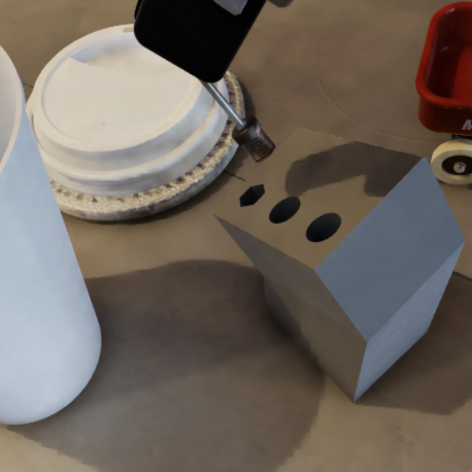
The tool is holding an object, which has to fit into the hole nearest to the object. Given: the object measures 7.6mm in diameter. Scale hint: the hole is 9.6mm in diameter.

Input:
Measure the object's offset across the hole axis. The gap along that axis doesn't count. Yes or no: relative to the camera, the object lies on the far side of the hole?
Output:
Yes
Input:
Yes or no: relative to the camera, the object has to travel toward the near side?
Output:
Yes
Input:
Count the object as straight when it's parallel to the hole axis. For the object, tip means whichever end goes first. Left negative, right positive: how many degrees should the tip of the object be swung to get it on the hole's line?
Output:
-4°
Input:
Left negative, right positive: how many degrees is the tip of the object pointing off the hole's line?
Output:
4°
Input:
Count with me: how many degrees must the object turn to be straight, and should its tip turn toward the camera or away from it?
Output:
4 degrees, away from the camera.
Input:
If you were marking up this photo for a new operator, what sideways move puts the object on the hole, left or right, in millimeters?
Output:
Left, 4.3 mm
